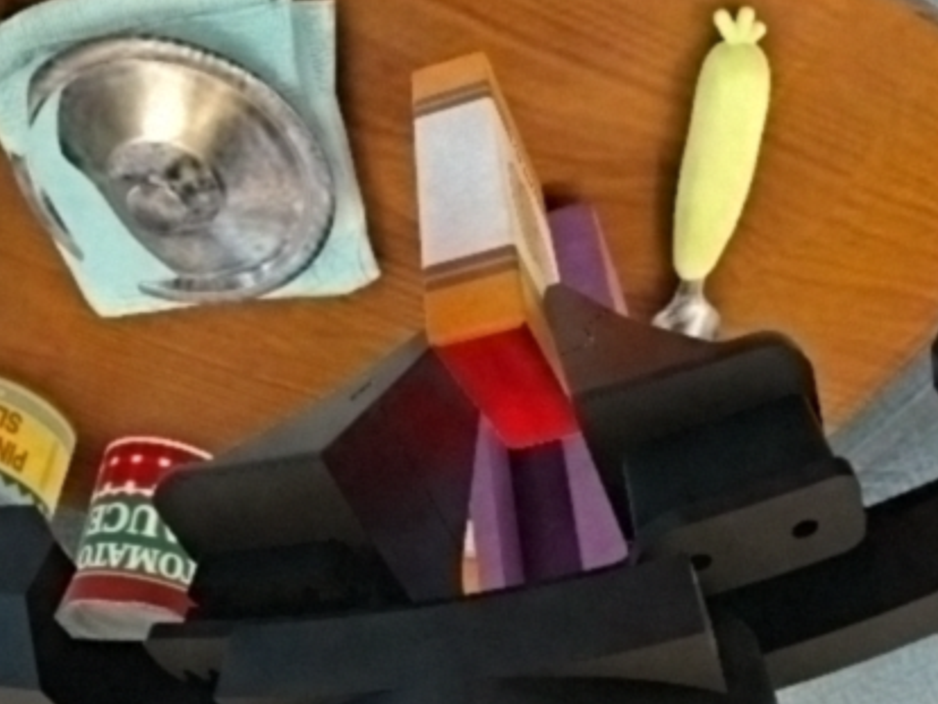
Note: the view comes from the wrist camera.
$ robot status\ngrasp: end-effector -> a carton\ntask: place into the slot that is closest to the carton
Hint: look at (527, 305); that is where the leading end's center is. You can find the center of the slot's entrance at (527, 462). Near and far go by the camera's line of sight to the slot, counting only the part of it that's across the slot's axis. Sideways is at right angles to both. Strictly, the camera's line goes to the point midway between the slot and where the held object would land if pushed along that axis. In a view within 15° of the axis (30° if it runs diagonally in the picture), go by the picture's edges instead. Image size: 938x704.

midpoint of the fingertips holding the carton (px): (516, 310)
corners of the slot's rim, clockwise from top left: (476, 346), (544, 331), (587, 593), (507, 607)
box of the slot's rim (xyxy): [476, 331, 587, 607]
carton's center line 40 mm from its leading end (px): (472, 202)
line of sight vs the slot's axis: 23°
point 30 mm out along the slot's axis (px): (493, 421)
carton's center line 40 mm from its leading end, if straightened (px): (476, 210)
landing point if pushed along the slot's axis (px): (557, 362)
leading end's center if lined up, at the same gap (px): (491, 418)

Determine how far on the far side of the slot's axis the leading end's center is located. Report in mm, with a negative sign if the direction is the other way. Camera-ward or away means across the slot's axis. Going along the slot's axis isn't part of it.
20

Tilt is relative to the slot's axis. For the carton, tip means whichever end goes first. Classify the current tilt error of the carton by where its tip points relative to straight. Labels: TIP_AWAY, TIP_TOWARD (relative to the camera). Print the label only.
TIP_TOWARD

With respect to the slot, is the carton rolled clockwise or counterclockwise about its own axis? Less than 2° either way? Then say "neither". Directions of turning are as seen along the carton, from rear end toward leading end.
neither
